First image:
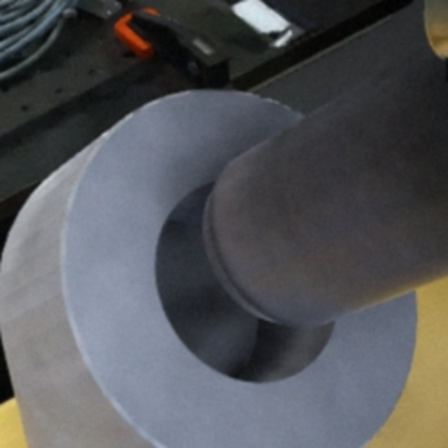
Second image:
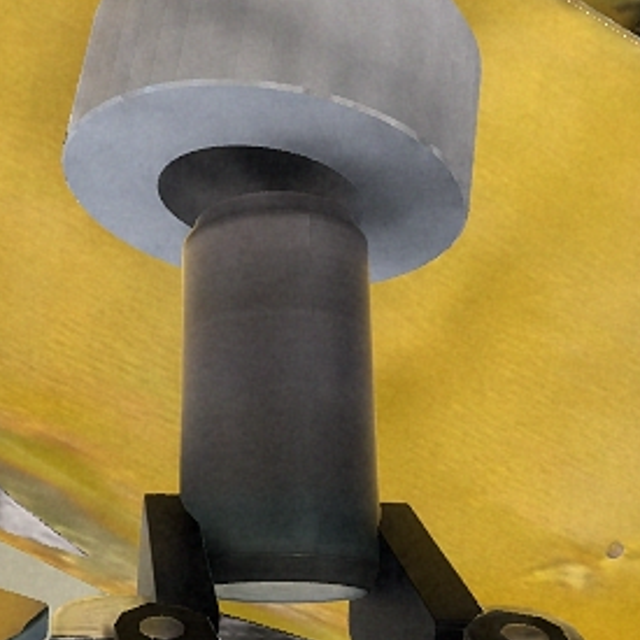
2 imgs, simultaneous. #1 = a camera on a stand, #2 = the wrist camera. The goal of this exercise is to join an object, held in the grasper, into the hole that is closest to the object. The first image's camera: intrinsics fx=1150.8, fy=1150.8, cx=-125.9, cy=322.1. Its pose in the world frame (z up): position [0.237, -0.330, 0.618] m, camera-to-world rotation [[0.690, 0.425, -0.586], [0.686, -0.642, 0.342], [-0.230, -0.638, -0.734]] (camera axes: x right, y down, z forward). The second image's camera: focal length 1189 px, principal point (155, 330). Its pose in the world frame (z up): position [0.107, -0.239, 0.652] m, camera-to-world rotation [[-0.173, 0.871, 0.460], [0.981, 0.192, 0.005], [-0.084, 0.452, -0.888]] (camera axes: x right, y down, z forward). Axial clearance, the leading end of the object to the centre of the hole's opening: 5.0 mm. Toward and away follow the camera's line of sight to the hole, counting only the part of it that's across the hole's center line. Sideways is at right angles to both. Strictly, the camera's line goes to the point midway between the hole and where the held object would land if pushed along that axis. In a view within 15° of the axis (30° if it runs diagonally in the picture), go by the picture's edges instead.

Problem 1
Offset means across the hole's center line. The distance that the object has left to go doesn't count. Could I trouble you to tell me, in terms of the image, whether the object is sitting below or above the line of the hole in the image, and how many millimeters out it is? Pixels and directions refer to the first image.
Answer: Above, 3.4 mm
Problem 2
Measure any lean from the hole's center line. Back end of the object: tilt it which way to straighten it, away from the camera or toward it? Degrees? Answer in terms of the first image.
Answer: Toward the camera, 9°
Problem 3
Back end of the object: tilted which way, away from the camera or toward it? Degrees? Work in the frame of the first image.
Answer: Away from the camera, 9°
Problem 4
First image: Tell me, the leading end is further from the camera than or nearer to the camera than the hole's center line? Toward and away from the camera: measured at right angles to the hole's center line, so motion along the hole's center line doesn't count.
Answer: further
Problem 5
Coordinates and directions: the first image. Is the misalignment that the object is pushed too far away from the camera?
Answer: Yes
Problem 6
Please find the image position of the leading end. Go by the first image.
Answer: (266, 246)
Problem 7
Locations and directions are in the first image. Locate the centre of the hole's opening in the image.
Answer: (248, 279)
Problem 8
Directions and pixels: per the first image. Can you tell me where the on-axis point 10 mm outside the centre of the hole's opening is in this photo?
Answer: (289, 262)
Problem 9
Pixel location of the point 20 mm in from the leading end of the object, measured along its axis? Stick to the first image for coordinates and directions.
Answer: (371, 196)
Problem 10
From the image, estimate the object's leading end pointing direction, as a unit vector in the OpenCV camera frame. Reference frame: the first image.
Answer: [-0.41, 0.28, 0.87]
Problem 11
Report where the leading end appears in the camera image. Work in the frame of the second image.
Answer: (274, 225)
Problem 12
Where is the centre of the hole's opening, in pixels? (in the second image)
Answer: (259, 201)
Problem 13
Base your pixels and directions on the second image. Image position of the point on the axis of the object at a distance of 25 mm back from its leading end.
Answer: (276, 385)
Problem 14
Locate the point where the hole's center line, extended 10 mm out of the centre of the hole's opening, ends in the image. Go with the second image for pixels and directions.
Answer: (250, 259)
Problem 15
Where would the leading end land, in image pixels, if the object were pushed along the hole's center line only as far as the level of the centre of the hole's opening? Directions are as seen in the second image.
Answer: (278, 196)
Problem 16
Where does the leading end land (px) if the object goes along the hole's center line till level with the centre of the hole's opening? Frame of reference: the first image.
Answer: (246, 255)
